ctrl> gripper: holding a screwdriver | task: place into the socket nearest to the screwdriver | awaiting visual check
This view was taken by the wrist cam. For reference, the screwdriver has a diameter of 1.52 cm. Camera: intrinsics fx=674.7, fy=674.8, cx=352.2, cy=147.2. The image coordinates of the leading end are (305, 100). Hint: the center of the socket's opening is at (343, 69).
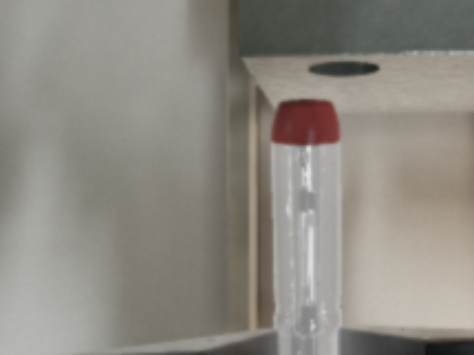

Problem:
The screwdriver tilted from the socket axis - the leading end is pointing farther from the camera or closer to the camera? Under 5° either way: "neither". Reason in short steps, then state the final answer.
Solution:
If it were straight, the screwdriver would be seen about 81° from end-on
It's seen about 94° from end-on
Its rear end leans 94 - 81 = 13° farther from the camera, so its leading end points closer to the camera
Answer: closer
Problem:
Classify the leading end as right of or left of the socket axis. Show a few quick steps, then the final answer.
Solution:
Leading end at (305, 100), socket at (343, 69)
Gap along the axis ≈ 8.0 mm
Pushed straight in, it lands at (305, 64)
Its miss has a component of 38.7 px left
Scale that way ≈ 4.52 px/mm
Offset = 38.7 / 4.52 = 8.6 mm
Answer: left
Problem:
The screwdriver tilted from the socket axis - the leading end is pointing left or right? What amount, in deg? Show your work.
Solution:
Leading end at (305, 100)
50 mm back along its center line: (308, 322)
If it were straight, that would be at (308, 337)
The difference has a component of 1.6 px left
At about 4.61 px/mm, that's 1.6 / 4.61 = 0.3 mm
Its rear end leans asin(0.3 / 50) = 0° that way
Answer: 0°
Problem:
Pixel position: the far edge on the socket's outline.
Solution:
(343, 76)
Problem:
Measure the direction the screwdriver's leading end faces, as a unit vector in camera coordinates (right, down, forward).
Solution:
[0.00, -0.99, -0.14]
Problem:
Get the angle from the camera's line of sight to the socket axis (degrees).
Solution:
78
